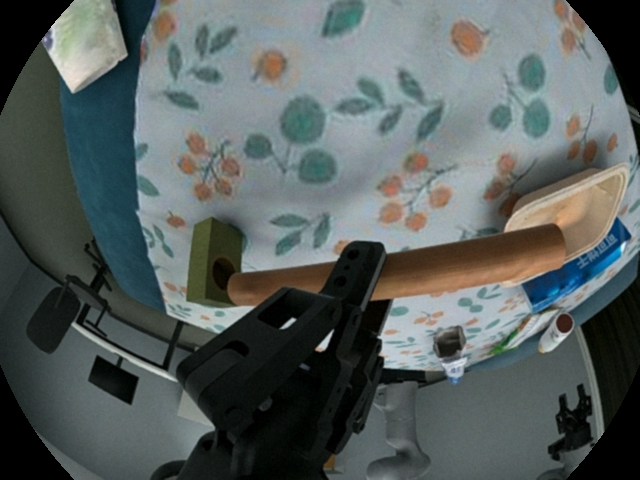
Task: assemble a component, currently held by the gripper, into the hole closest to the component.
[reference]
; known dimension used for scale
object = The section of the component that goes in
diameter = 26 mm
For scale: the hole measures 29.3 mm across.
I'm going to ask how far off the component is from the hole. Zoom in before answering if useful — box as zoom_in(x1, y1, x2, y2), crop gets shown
zoom_in(170, 220, 330, 380)
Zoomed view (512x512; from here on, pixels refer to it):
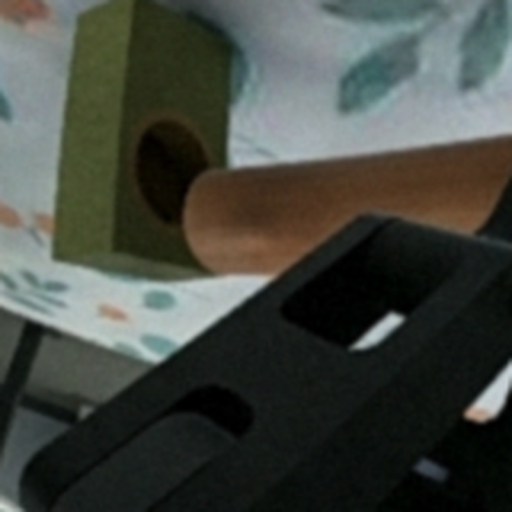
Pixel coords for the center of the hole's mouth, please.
[175, 173]
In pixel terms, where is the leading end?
[217, 221]
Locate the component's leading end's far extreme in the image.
[252, 213]
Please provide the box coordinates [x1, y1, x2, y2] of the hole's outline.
[135, 119, 211, 226]
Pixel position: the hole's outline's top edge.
[164, 119]
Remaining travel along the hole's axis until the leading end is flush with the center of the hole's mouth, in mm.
18 mm
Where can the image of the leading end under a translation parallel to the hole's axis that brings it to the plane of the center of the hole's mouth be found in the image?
[167, 230]
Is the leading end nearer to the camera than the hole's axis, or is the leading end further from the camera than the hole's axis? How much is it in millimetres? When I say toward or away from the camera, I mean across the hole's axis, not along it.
8 mm nearer
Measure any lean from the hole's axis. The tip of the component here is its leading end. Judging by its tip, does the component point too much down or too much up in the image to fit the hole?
up
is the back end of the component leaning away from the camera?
no
